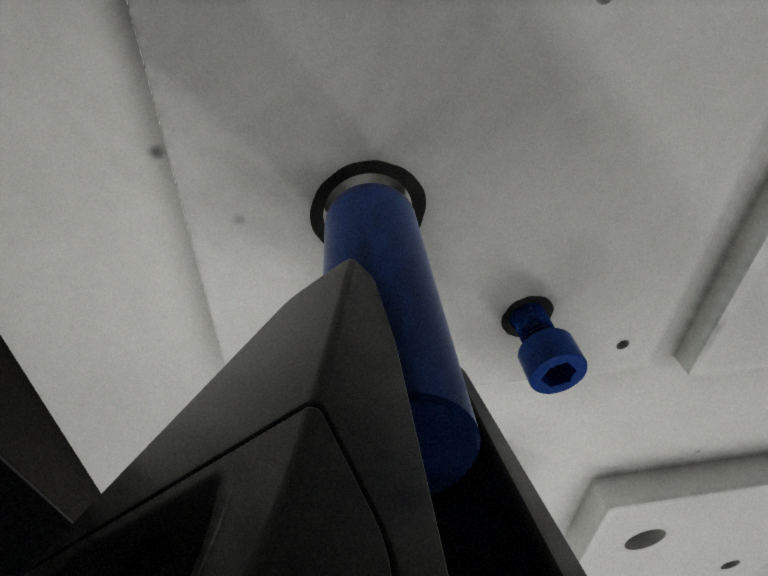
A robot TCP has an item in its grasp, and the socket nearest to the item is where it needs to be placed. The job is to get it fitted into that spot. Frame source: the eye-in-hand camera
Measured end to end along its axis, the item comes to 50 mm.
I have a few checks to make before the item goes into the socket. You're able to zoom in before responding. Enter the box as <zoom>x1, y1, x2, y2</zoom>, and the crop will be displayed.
<zoom>240, 40, 560, 360</zoom>
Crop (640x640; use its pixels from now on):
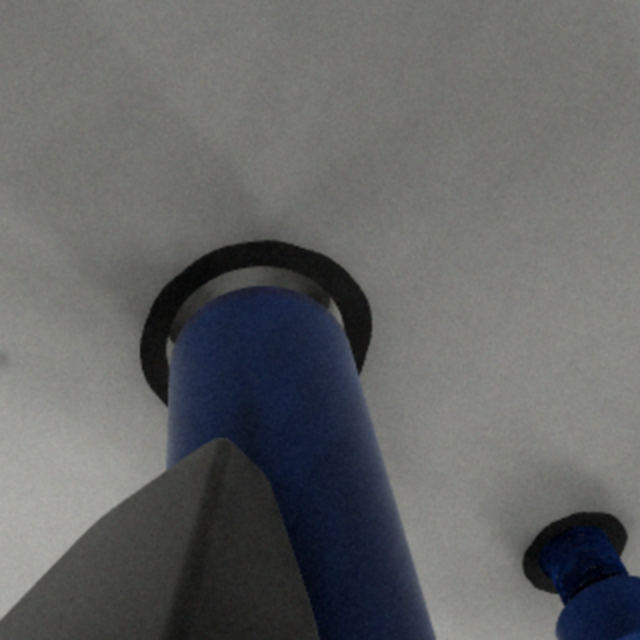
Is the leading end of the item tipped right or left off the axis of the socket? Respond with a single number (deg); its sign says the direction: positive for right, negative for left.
+3
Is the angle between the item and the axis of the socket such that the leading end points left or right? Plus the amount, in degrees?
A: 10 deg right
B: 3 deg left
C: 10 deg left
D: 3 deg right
D
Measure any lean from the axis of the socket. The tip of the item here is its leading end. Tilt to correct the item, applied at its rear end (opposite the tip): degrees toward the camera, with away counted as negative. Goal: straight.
-7°
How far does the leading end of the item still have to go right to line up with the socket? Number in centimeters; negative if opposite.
+0.01
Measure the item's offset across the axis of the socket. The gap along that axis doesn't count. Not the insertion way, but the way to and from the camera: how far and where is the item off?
3.2 mm too close to the camera
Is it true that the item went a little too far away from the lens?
No
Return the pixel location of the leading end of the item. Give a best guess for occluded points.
(261, 369)
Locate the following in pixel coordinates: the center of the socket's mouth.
(256, 347)
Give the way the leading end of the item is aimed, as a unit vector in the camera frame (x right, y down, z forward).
[-0.08, -0.55, 0.83]
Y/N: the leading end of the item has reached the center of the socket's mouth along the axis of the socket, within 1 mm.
No
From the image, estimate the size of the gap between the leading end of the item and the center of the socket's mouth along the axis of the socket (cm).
0.86 cm
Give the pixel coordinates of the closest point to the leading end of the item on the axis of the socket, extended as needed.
(269, 399)
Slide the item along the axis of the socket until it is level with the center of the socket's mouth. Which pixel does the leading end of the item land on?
(249, 319)
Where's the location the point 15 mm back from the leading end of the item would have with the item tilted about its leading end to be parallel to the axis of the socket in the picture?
(287, 476)
